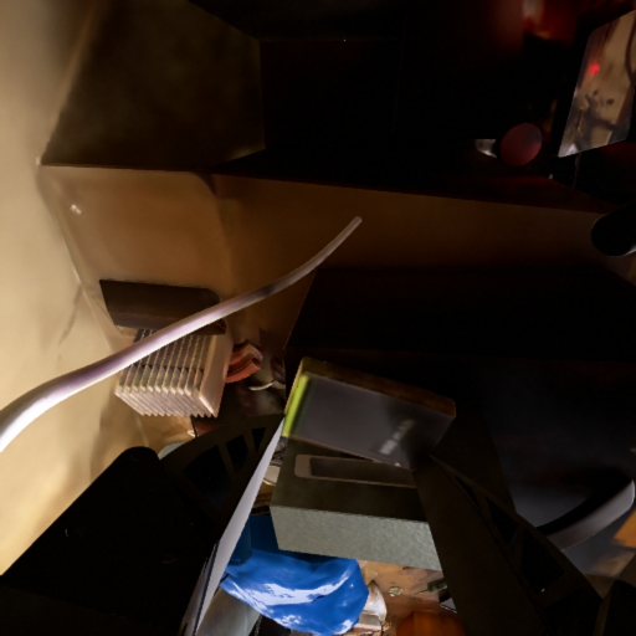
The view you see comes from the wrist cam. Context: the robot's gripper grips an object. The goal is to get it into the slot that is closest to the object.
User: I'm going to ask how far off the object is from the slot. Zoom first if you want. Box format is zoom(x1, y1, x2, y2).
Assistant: zoom(200, 356, 480, 636)
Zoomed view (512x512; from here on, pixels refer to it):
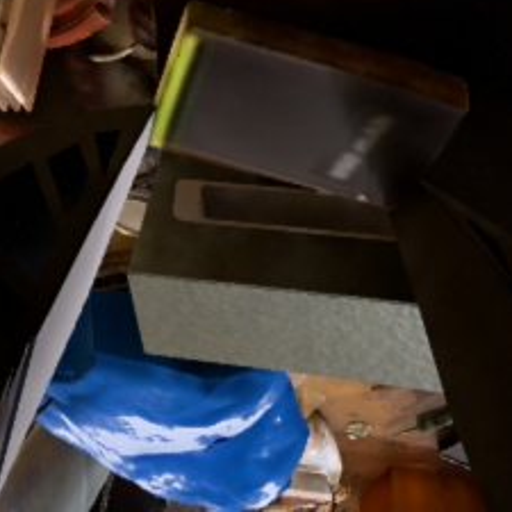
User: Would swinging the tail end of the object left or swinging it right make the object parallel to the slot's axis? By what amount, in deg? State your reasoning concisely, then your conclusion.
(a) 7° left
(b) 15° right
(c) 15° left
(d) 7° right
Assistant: Leading end at [273, 169]
30 mm back along its center line: [310, 77]
If it were straight, that would be at [270, 65]
The difference has a component of 40.6 px right
At about 5.18 px/mm, that's 40.6 / 5.18 = 7.8 mm
Its tail end leans asin(7.8 / 30) = 15° that way, so its leading end points left
Final answer: c
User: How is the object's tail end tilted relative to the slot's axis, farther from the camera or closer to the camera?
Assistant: closer
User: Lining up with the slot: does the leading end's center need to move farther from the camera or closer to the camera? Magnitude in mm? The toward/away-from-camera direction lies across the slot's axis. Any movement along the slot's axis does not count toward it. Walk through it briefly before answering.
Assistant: Leading end at [273, 169], slot at [312, 211]
Gap along the axis ≈ 34.4 mm
Pushed straight in, it lands at [276, 265]
Its miss has a component of 55.7 px closer to the camera
Scale that way ≈ 3.57 px/mm
Offset = 55.7 / 3.57 = 15.6 mm
Final answer: farther, 15.6 mm
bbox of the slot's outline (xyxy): [194, 184, 436, 240]
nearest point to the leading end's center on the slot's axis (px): [313, 117]
